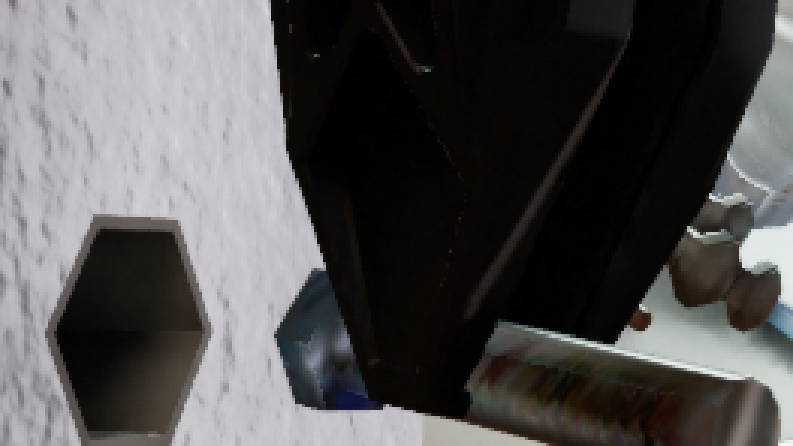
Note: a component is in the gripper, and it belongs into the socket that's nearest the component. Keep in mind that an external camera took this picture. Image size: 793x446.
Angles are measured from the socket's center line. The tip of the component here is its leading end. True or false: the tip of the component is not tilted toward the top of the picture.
False
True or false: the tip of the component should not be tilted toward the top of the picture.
True
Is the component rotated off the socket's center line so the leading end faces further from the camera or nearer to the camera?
Further
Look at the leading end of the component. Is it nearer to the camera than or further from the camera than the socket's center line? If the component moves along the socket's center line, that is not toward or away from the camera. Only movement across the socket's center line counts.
Further
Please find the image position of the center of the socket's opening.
[132, 332]
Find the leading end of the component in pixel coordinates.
[329, 335]
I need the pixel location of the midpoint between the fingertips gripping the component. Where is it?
[455, 412]
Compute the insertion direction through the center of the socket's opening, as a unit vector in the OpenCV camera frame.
[-0.87, 0.09, 0.49]
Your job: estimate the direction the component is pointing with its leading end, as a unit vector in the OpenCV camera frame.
[-0.73, -0.02, 0.68]
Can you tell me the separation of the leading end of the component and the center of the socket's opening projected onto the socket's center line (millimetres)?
12.4 mm
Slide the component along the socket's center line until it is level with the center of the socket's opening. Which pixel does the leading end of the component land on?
[202, 333]
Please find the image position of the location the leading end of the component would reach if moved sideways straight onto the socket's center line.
[262, 334]
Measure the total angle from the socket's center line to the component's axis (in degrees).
15 degrees
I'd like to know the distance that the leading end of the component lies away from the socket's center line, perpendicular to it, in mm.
8.3 mm
